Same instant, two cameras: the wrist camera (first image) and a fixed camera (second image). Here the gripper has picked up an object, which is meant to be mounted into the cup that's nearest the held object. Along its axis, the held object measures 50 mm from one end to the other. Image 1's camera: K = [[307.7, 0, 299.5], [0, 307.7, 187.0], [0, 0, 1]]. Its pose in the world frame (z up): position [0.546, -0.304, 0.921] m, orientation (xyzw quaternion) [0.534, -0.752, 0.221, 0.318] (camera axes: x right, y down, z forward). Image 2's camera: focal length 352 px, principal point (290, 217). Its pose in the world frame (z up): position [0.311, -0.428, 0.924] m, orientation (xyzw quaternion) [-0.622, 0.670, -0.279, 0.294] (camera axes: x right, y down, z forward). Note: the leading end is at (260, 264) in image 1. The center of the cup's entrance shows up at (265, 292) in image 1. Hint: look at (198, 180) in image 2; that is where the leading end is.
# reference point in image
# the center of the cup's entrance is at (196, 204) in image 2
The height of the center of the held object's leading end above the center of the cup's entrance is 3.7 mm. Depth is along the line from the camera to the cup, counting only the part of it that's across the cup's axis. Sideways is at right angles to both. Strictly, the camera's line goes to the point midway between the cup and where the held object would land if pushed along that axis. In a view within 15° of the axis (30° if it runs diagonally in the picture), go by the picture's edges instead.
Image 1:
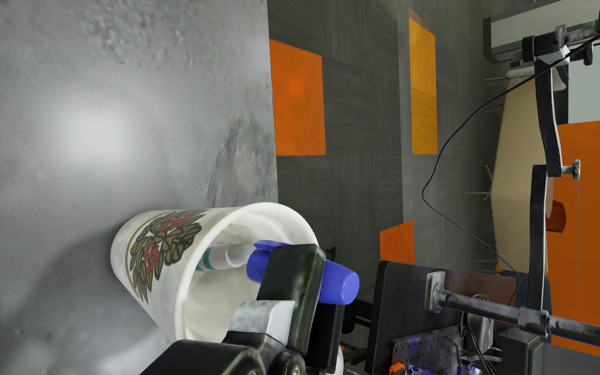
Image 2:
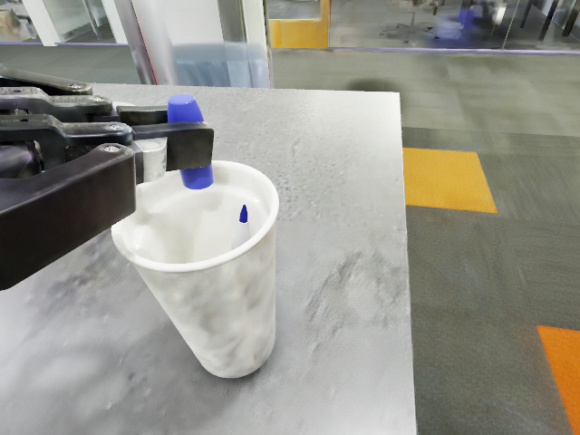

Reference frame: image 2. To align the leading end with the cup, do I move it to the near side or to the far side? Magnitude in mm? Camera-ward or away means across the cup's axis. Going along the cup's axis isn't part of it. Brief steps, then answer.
Image 2: leading end at (198, 180), cup at (196, 204)
Image 1: leading end at (260, 264), cup at (265, 292)
Let g be the gap along the axis, d the offset away from image 2's camera, and s the offset to the right in image 2
s ≈ 4.7 mm
In image 2 it looks 13.0 mm out along the axis: 0.79 g + 0.61 d - 0.01 s = 13.0
In image 1 it looks -7.1 mm out along the axis: 0.68 g - 0.66 d + 0.31 s = -7.1
Solving: g = 3.6 mm, d = 16.7 mm
Final answer: near side, 16.7 mm
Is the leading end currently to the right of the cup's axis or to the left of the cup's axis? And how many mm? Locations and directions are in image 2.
right, 4.7 mm
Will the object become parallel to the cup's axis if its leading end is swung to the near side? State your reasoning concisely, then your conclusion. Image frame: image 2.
Leading end at (198, 180)
50 mm back along its center line: (181, 99)
If it were straight, that would be at (176, 97)
The difference has a component of 2.2 px to the near side
At about 0.82 px/mm, that's 2.2 / 0.82 = 2.7 mm
Its back end leans asin(2.7 / 50) = 3° that way, so its leading end points to the far side
Final answer: yes
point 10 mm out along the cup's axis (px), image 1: (279, 297)
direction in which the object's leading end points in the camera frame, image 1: [-0.76, -0.02, 0.65]
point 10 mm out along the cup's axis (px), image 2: (192, 190)
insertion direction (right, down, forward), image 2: [0.05, 0.74, 0.67]
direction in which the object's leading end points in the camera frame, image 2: [-0.01, 0.72, 0.70]
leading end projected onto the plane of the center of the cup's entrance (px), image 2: (200, 186)
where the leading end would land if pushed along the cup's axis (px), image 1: (256, 262)
